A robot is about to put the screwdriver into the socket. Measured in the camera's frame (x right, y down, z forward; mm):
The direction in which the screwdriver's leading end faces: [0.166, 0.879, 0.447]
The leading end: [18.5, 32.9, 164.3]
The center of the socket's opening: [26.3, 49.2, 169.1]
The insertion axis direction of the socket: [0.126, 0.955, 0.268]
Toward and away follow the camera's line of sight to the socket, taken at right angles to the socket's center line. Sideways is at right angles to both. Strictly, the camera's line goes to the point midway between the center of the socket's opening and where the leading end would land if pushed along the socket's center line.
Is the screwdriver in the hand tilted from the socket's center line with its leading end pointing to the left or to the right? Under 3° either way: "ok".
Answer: ok
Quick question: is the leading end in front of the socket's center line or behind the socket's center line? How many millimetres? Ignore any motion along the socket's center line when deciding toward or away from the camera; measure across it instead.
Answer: 0.7 mm in front
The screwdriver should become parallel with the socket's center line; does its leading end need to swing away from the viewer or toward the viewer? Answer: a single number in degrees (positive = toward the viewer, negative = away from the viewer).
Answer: 11
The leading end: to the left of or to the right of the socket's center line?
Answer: left
